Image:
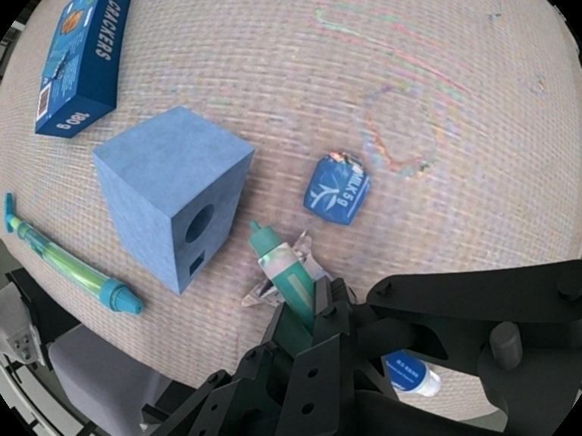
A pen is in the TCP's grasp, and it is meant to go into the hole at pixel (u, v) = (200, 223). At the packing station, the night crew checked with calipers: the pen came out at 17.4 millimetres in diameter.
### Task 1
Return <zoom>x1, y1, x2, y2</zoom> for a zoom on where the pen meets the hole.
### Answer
<zoom>140, 120, 430, 410</zoom>
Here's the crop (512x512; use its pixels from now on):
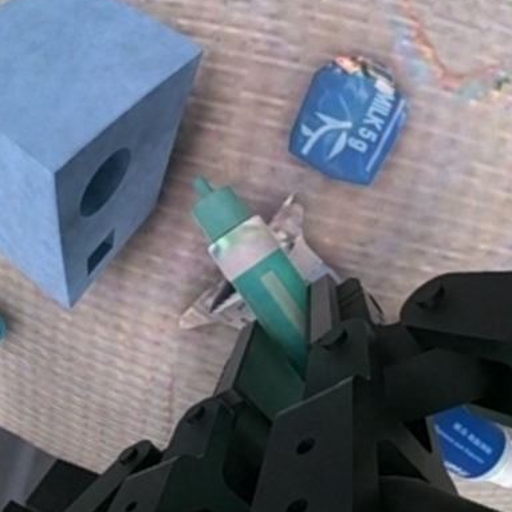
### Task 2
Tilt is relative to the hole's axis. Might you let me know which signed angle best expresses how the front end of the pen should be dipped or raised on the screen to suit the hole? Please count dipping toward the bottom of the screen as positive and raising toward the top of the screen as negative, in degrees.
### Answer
+22.7°
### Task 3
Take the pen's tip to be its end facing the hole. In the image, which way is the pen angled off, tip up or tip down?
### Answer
Tip up
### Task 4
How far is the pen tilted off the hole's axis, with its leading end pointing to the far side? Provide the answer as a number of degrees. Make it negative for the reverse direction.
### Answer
+6.4
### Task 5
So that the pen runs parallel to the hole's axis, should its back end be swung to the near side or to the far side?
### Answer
Far side
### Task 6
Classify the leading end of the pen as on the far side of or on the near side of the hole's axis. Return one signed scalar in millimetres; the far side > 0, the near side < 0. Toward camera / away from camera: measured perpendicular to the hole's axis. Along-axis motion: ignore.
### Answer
+11.1
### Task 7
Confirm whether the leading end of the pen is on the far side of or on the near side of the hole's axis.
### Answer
Far side
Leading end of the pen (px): (196, 177)
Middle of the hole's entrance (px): (106, 182)
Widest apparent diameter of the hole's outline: 82 px
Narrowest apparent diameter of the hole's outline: 27 px
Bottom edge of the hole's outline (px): (84, 217)
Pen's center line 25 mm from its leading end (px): (245, 249)
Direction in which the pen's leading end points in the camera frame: [-0.57, -0.80, 0.18]
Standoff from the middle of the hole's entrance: 18.0 mm
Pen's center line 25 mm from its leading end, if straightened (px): (269, 224)
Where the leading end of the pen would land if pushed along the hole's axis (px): (146, 144)
